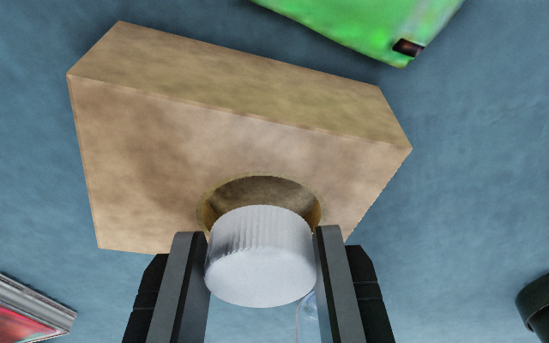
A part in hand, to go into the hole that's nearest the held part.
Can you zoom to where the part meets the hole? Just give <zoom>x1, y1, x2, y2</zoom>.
<zoom>120, 103, 360, 343</zoom>
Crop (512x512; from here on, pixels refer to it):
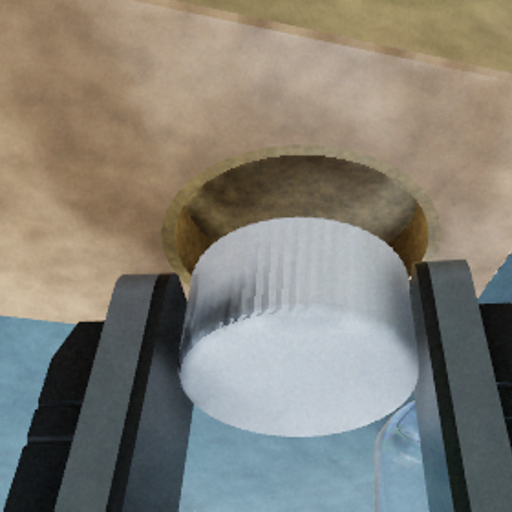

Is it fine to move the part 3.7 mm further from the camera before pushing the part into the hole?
No. That move goes the wrong way. Move the part 3.7 mm nearer to the camera. Then guide it straight in.
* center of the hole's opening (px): [302, 245]
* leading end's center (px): [300, 283]
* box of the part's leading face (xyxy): [192, 210, 407, 343]
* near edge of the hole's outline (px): [302, 154]
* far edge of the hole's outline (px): [302, 316]
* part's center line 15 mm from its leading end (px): [299, 377]
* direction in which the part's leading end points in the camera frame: [-0.02, -0.66, 0.75]
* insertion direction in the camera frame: [-0.03, -0.68, 0.73]
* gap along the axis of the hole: 4.2 mm
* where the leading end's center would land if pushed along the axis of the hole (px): [300, 261]
